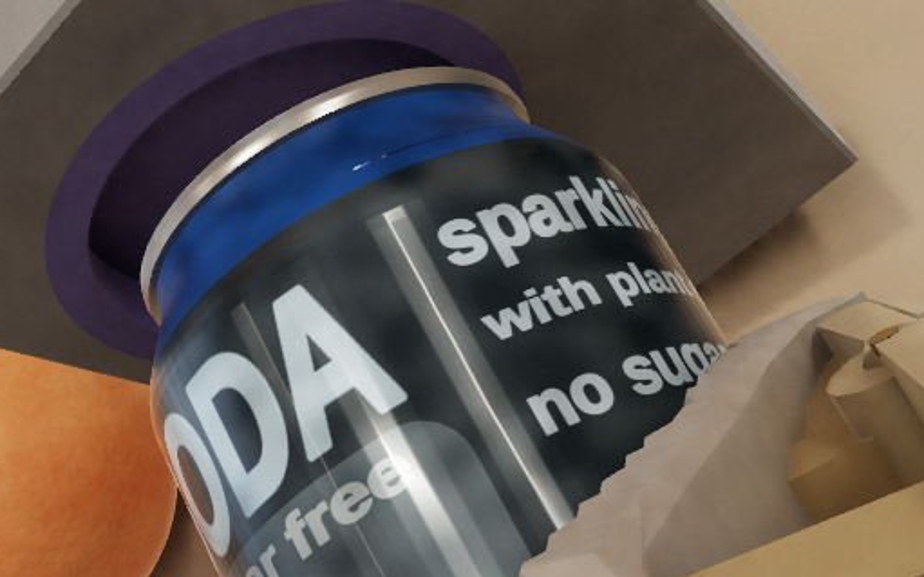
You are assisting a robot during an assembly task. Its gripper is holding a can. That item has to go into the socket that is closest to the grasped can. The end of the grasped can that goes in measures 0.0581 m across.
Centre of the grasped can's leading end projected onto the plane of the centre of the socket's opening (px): [304, 147]
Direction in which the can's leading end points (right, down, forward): [-0.44, -0.85, 0.30]

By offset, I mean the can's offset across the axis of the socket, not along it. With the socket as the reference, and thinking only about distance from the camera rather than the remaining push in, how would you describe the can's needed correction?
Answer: Further from the camera

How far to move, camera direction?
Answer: 11.1 mm away from the camera.

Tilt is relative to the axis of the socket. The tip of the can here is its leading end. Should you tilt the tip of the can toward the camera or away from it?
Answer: away

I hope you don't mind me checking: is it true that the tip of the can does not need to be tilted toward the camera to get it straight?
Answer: Yes
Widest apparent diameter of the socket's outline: 427 px
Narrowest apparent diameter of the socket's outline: 267 px

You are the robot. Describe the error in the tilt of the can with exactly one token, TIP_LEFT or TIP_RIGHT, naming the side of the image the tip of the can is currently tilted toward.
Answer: TIP_LEFT

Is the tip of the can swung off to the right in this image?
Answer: No.
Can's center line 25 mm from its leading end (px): [423, 372]
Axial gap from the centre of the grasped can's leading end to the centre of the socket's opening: 11.7 mm
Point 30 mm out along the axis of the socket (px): [378, 375]
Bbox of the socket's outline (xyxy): [88, 38, 489, 342]
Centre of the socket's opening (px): [297, 208]
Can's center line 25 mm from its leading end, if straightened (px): [412, 362]
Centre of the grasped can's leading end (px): [336, 211]
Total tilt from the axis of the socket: 9°
